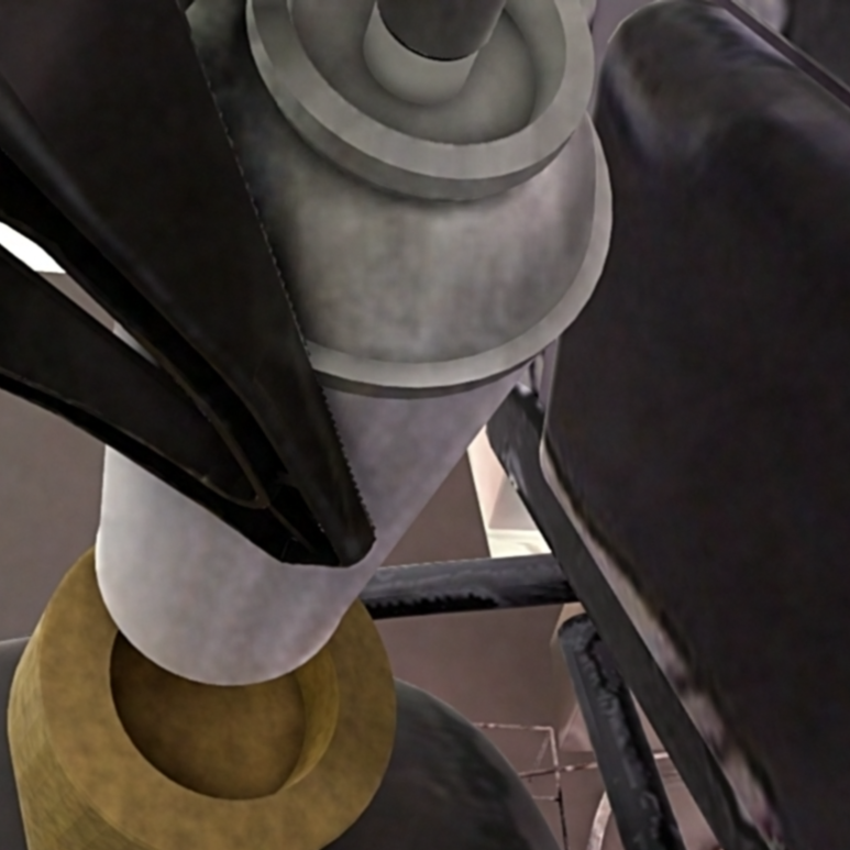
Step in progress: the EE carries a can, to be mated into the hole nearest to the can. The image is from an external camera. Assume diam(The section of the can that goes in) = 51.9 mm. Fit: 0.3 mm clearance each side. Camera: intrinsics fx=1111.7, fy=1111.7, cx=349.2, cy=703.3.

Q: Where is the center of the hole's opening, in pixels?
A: (229, 682)
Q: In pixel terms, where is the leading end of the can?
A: (225, 564)
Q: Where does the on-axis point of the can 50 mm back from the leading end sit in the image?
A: (266, 455)
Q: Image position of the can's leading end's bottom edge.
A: (219, 686)
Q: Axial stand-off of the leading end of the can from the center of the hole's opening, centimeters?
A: 2.08 cm
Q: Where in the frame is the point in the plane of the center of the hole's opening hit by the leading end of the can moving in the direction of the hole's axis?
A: (194, 603)
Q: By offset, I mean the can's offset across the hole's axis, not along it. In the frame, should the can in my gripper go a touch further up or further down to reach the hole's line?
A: down
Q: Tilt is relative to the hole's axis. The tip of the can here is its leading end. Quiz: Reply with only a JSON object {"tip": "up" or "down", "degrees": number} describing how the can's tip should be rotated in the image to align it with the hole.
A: {"tip": "down", "degrees": 5}
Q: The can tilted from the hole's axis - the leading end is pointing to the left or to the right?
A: right
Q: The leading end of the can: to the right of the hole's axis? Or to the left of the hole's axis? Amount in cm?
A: left, 0.87 cm
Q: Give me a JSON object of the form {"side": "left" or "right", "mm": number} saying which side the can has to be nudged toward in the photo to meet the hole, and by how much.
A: {"side": "right", "mm": 8.7}
